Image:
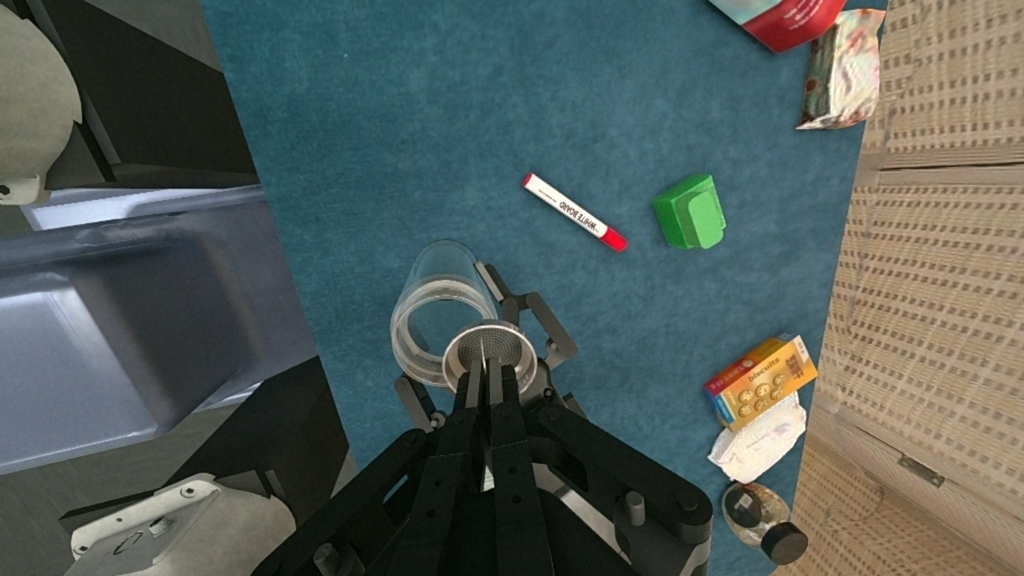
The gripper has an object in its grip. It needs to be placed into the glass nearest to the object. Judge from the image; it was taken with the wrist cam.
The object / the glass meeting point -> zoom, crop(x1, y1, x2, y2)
crop(300, 180, 610, 490)
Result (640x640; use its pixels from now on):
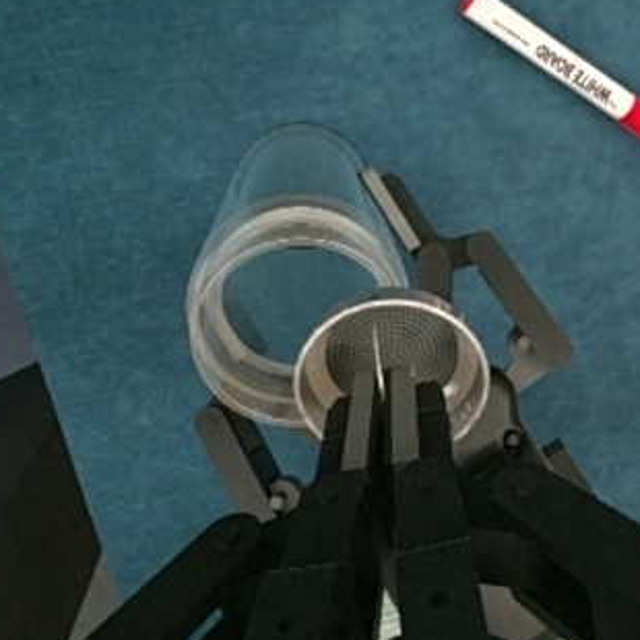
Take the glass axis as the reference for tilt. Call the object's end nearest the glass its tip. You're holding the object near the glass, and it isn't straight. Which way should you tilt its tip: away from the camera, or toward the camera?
away
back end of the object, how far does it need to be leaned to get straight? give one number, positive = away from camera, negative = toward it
-6°
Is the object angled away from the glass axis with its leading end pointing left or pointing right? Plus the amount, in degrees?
7 degrees right
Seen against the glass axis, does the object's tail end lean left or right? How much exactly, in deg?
7 degrees left
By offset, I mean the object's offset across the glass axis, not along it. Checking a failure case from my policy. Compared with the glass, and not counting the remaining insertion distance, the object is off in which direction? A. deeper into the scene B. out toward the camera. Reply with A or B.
A
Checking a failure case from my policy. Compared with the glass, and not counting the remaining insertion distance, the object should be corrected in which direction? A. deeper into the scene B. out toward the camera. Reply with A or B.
B
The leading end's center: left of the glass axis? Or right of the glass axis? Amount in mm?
24.8 mm right
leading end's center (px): (392, 354)
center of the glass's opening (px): (301, 335)
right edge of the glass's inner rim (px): (395, 321)
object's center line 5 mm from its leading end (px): (392, 365)
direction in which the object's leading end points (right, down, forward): [-0.07, -0.38, 0.92]
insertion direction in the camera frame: [-0.19, -0.28, 0.94]
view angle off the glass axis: 26 degrees
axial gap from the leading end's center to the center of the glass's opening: 12.9 mm
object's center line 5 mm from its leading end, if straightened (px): (394, 363)
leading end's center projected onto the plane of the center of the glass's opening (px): (387, 334)
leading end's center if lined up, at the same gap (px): (300, 356)
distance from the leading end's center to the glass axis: 25.2 mm
